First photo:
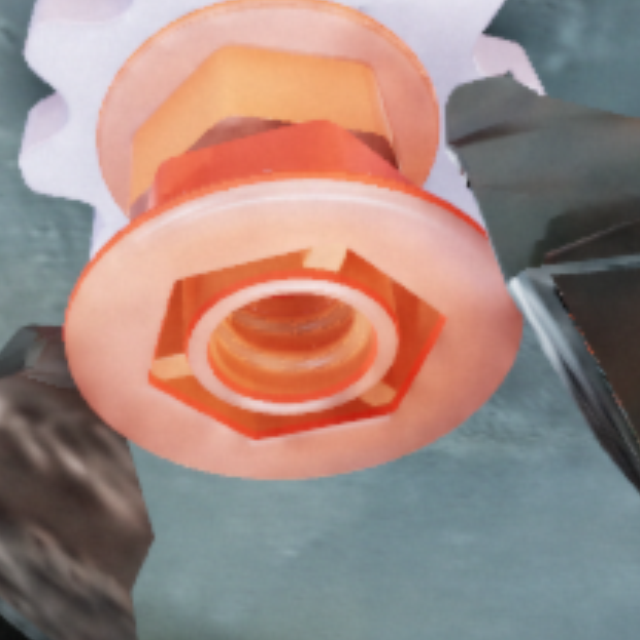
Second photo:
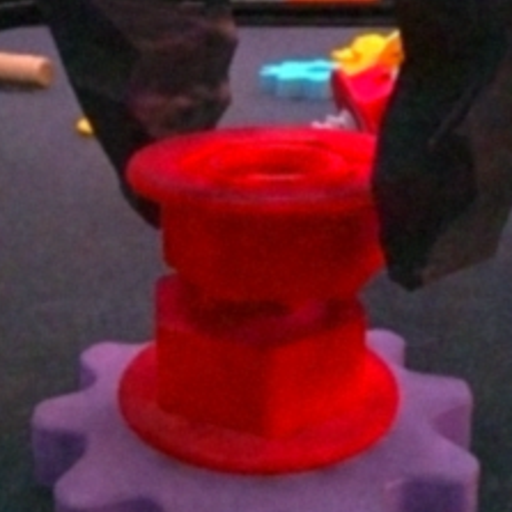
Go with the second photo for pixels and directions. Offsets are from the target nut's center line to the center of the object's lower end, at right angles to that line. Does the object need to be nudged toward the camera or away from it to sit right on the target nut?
Toward it
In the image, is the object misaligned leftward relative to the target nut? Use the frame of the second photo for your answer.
No
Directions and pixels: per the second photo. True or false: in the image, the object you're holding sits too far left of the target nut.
False
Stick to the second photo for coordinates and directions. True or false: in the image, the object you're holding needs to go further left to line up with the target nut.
True
